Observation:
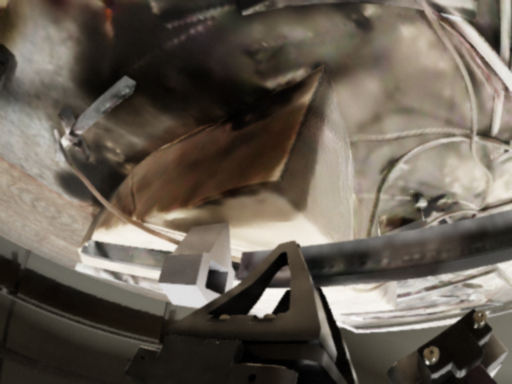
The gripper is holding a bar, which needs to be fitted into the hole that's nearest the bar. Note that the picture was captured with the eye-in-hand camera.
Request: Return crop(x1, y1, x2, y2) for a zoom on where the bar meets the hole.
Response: crop(150, 150, 360, 360)
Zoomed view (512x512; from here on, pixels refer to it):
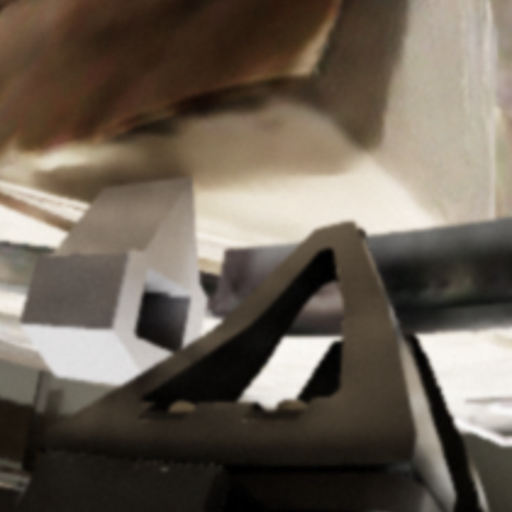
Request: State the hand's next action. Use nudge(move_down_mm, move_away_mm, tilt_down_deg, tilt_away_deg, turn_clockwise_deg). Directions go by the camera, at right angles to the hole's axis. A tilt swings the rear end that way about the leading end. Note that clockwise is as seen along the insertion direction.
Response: nudge(5.5, 4.2, 0, 4, -1)
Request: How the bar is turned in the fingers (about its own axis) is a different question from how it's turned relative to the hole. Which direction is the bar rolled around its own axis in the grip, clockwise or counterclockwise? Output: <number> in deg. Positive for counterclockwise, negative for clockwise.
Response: 21
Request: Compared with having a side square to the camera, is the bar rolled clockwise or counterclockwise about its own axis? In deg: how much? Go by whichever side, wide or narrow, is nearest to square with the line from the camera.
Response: clockwise, 21 degrees
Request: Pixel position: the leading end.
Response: (241,293)
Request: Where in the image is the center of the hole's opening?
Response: (164,313)
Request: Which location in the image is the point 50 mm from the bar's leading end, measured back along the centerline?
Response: (412,284)
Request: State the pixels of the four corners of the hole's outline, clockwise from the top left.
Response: (148,267), (192,292), (180,356), (133,335)
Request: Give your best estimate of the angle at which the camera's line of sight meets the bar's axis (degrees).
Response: 54 degrees
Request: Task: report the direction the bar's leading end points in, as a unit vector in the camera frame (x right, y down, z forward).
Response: [-0.82, 0.19, 0.54]
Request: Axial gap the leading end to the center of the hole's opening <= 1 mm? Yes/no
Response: no
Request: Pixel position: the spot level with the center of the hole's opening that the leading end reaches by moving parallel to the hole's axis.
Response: (155,295)
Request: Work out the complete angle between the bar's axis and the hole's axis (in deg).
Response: 4 degrees
